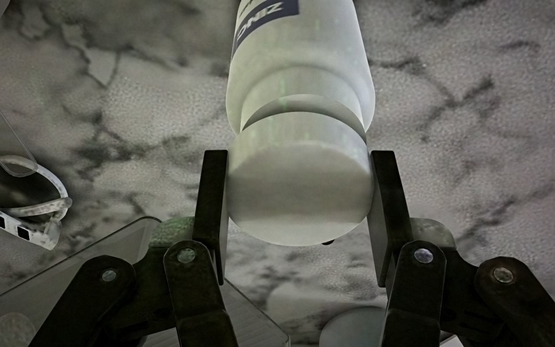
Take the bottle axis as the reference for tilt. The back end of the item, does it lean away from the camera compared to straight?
Yes
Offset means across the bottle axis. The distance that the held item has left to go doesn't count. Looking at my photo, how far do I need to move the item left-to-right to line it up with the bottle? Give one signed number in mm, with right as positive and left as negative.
+2 mm
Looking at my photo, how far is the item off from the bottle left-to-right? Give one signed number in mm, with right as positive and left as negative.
-2 mm
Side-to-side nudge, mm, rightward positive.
2 mm
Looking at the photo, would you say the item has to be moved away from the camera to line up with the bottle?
No
